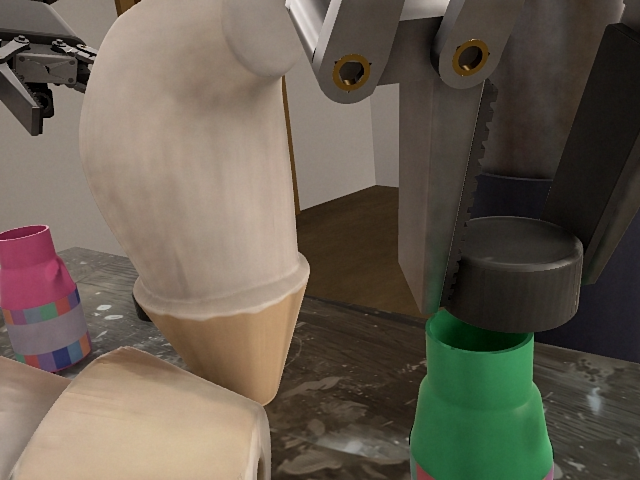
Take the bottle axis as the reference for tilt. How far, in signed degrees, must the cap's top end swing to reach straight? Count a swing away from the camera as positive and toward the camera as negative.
+3.9°

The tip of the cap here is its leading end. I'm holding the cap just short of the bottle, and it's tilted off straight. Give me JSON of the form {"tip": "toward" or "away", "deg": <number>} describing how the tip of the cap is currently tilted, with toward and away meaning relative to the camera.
{"tip": "away", "deg": 3.9}

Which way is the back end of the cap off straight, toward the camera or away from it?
Toward the camera, by 3.9°.

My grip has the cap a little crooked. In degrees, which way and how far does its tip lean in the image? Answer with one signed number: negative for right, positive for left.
2.2°

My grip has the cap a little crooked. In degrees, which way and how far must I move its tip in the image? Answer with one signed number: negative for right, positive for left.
-2.2°

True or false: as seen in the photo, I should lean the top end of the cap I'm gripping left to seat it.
True

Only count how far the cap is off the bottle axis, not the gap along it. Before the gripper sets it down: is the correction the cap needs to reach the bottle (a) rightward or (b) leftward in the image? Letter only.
b

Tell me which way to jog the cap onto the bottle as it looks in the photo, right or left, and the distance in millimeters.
Left, 7 millimeters

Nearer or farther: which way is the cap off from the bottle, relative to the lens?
Farther

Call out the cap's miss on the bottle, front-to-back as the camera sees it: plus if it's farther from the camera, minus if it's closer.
+5 mm

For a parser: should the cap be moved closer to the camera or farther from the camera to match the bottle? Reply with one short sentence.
It should be moved closer to the camera.
